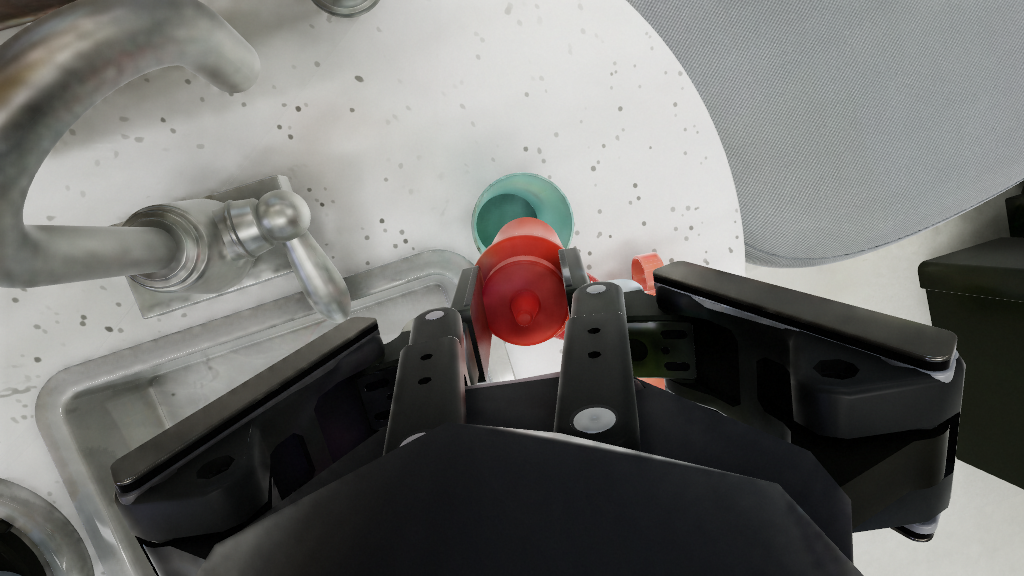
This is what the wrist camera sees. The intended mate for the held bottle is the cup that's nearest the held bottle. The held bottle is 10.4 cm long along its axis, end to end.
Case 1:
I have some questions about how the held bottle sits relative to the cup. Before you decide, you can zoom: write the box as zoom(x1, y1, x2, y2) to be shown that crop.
zoom(380, 80, 660, 360)
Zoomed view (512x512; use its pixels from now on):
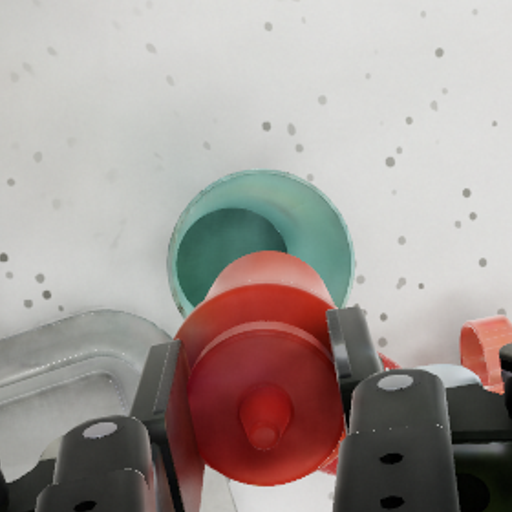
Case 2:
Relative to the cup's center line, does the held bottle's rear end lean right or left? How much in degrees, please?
9 degrees left
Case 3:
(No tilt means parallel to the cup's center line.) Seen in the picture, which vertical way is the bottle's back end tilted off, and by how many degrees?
Down, 8°
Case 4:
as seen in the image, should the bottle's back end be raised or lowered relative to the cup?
it should be raised.
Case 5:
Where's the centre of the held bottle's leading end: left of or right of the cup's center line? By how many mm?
1 mm right
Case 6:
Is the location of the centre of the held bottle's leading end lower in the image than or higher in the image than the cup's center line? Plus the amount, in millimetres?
12 mm lower
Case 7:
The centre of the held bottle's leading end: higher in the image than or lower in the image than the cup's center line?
Lower
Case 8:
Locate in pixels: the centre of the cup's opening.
(262, 265)
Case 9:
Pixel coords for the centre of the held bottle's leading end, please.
(268, 312)
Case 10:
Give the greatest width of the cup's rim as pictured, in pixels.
182
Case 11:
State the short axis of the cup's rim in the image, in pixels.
178
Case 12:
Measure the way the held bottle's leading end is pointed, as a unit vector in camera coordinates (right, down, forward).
[0.03, -0.25, 0.97]
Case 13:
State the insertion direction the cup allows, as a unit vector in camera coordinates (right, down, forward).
[-0.12, -0.11, 0.99]
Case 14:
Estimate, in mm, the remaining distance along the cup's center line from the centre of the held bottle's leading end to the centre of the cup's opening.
Hard to tell from nearly end-on: probably 0 to 19 mm. A side view would help.
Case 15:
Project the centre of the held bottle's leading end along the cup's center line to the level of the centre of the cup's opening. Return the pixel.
(266, 311)
